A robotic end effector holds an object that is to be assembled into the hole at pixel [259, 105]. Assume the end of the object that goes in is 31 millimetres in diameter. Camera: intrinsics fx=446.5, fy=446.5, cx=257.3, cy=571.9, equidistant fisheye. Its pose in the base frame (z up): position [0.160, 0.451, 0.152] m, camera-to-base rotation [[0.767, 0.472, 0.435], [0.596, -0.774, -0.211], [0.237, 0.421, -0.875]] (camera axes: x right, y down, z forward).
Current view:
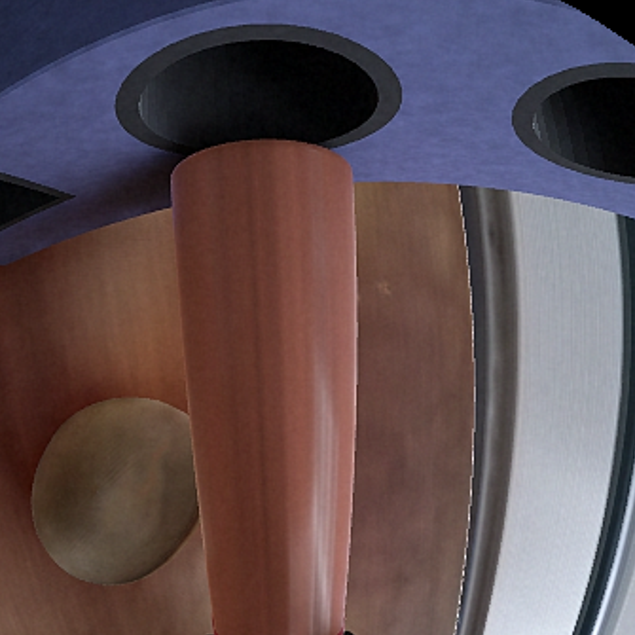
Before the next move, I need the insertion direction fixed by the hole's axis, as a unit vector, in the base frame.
[-0.66, 0.75, 0.00]
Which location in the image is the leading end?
[261, 166]
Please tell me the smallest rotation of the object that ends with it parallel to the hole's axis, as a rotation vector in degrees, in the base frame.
[-5, -4, -1]
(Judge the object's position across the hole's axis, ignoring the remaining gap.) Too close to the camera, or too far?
Too far.
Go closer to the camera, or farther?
Closer.
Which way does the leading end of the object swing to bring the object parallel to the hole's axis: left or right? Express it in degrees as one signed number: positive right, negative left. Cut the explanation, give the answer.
-1
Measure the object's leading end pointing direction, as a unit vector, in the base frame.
[-0.67, 0.74, 0.11]
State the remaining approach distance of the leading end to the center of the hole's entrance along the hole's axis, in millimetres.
2 mm
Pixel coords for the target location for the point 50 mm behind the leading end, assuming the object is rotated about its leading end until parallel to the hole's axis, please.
[277, 431]
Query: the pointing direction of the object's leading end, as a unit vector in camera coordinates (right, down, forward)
[-0.05, -0.84, -0.54]
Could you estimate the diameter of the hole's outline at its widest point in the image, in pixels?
239 px
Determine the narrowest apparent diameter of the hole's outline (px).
111 px
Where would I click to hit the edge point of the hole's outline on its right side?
[376, 108]
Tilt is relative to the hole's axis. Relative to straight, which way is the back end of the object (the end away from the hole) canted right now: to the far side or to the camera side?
Far side
